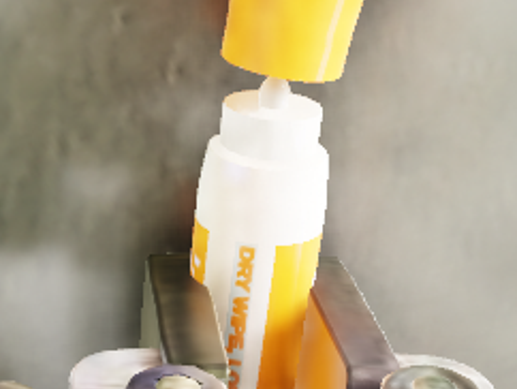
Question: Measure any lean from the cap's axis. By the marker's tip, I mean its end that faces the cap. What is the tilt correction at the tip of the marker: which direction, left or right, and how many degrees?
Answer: Right, 5°

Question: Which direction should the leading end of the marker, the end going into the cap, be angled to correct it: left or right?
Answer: right

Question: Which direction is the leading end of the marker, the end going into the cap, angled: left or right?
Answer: left

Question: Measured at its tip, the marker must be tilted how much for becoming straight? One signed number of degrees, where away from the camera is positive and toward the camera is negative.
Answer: +2°

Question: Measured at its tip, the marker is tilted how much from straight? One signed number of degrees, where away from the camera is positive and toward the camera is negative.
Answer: -2°

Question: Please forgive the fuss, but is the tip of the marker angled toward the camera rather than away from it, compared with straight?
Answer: Yes
